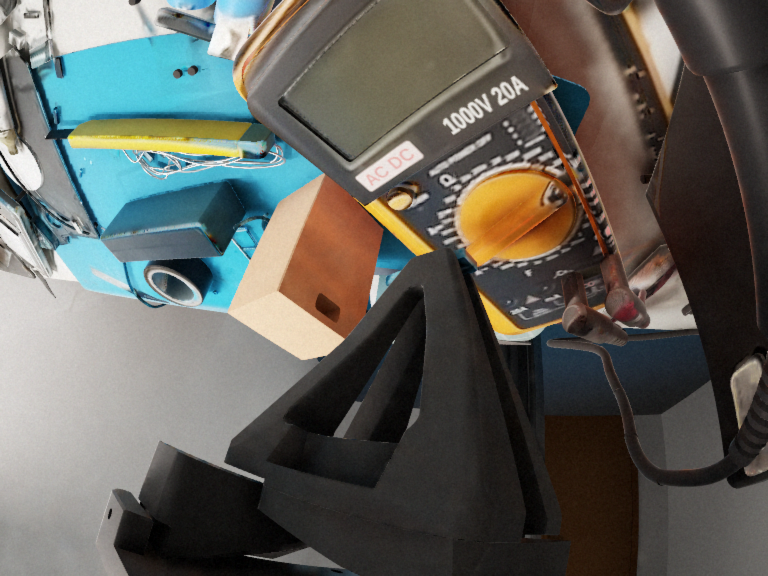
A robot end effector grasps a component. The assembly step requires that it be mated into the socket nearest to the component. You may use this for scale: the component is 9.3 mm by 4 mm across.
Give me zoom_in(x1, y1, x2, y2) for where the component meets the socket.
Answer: zoom_in(270, 170, 530, 430)
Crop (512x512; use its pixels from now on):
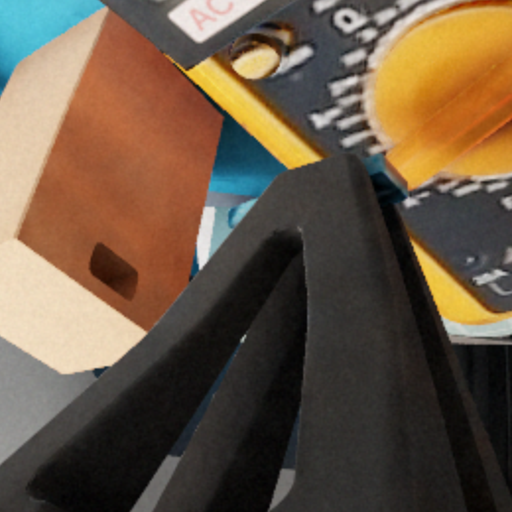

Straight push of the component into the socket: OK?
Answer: Not yet. Twist the component 7° clockwise, as seen from its rear end. Then guide it straight in.
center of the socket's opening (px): (114, 271)
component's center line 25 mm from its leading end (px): (373, 183)
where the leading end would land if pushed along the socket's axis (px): (112, 271)
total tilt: 1°
